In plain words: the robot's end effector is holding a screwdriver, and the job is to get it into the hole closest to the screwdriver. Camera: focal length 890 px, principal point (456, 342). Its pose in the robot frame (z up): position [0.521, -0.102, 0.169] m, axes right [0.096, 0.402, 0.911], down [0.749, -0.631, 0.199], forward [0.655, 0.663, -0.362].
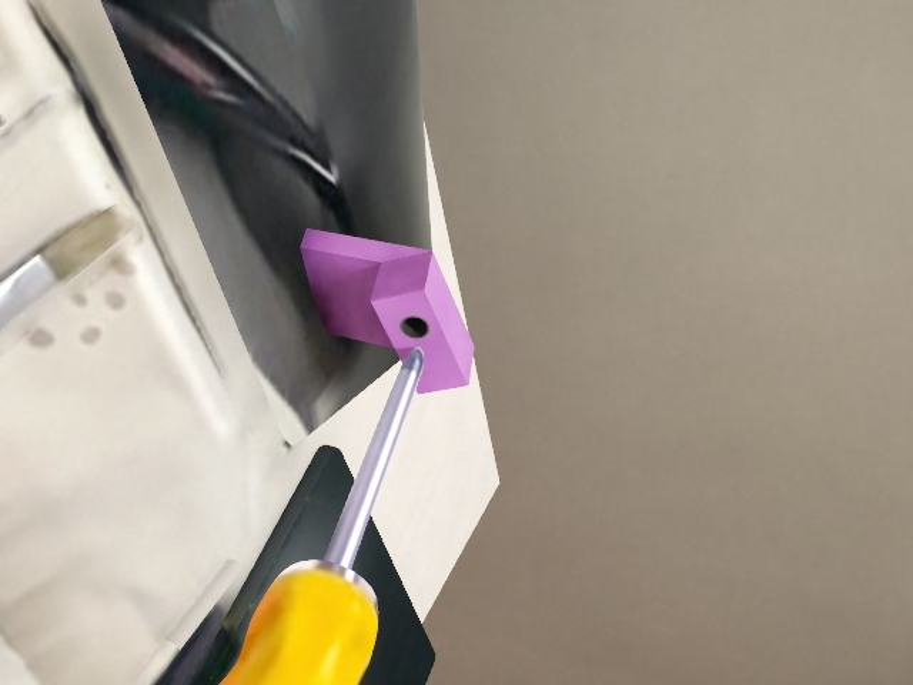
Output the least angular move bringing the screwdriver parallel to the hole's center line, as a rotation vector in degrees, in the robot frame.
[-3, 3, 9]

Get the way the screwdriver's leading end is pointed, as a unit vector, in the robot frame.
[0.17, 0.95, -0.25]
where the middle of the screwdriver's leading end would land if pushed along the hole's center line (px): (419, 348)
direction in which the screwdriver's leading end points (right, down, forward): [0.17, -0.52, 0.83]
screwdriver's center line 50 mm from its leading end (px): (369, 477)

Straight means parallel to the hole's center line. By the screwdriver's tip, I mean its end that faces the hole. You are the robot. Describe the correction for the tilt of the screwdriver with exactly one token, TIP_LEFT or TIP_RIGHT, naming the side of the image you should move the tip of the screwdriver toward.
TIP_LEFT

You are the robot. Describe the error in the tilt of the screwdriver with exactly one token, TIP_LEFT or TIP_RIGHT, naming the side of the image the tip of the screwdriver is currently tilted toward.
TIP_RIGHT
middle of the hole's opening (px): (414, 327)

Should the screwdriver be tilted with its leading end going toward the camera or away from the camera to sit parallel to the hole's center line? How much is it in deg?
toward, 9°
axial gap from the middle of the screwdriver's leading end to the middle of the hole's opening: 1 mm
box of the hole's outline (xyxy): [401, 317, 427, 337]
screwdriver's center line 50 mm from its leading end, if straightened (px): (386, 507)

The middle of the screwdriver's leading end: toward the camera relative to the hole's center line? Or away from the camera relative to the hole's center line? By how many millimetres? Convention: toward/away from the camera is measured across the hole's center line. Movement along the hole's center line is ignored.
away, 7 mm
